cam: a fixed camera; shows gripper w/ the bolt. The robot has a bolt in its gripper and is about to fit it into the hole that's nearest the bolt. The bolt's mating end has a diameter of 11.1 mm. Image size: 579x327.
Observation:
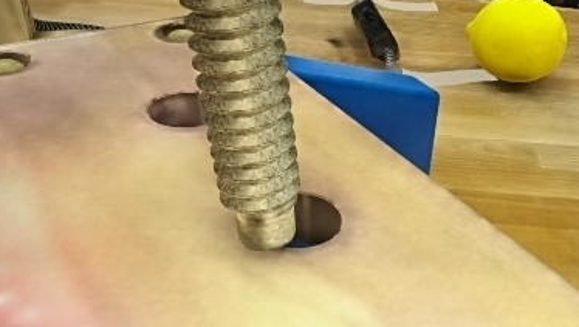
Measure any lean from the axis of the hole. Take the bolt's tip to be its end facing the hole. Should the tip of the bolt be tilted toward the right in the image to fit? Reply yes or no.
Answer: no

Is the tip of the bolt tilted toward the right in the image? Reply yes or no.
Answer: yes

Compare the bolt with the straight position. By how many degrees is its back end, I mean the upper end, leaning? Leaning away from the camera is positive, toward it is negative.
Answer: +2.4°

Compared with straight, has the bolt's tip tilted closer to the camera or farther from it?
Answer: Closer to the camera.

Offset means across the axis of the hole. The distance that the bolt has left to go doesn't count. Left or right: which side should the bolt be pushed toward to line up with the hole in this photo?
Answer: right

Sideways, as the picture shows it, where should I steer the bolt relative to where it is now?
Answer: Further right

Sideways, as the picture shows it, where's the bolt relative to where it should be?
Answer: Too far left

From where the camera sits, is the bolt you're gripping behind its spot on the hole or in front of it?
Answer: In front

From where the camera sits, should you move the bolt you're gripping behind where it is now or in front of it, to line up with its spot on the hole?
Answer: Behind

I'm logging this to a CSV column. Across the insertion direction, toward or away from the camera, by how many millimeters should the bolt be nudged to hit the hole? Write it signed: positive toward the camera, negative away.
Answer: -5
